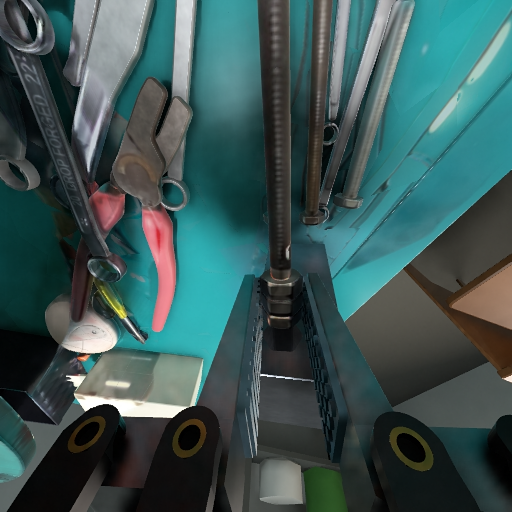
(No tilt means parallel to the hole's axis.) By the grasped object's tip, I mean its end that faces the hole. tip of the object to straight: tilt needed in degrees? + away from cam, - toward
+11°

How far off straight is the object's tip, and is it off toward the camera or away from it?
11°, toward the camera

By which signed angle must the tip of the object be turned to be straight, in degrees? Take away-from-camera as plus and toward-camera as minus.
+11°
